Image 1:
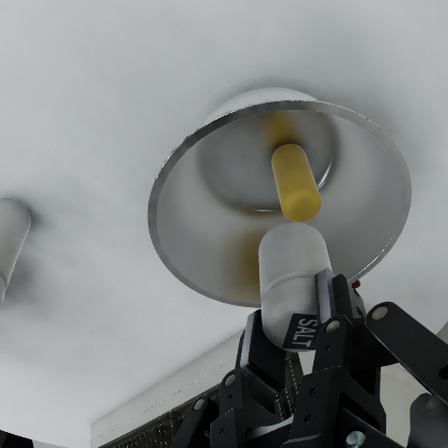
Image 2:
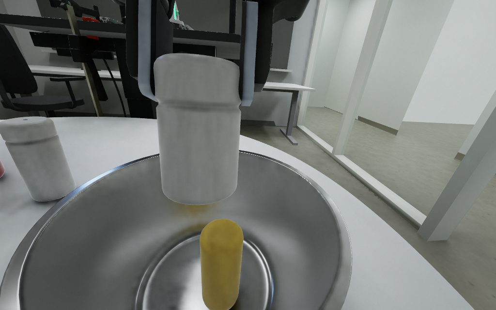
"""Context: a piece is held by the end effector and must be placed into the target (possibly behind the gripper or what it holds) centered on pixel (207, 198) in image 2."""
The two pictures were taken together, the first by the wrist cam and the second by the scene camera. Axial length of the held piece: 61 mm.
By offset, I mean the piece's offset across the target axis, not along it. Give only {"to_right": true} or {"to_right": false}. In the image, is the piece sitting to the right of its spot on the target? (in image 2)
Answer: {"to_right": false}

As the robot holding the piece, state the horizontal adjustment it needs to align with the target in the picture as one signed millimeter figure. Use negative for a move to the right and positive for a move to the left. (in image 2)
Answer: -3.1 mm

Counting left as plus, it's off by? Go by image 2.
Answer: 3.1 mm

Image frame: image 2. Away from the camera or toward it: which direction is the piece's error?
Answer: Toward the camera.

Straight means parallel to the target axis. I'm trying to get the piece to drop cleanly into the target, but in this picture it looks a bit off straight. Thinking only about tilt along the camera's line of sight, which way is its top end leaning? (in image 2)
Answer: Away from the camera

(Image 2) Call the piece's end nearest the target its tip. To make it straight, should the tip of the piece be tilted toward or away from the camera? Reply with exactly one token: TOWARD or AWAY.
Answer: AWAY

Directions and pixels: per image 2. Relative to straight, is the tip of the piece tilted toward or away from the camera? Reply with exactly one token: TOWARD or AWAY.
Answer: TOWARD
